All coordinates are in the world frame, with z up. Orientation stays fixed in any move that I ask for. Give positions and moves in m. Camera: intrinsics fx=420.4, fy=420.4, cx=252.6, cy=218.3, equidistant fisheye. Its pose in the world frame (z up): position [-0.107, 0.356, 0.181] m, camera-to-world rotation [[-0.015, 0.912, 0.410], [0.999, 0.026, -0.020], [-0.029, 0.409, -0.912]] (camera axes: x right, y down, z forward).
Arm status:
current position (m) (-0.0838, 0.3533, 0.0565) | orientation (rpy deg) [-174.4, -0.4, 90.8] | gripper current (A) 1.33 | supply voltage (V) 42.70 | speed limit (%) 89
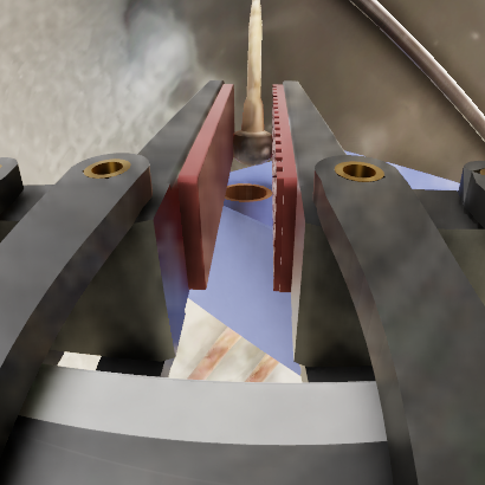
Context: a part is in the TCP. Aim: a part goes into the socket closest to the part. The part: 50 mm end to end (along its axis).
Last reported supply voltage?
42.70 V

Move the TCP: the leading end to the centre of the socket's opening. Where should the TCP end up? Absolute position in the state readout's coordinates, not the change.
(-0.0752, 0.3514, 0.0593)
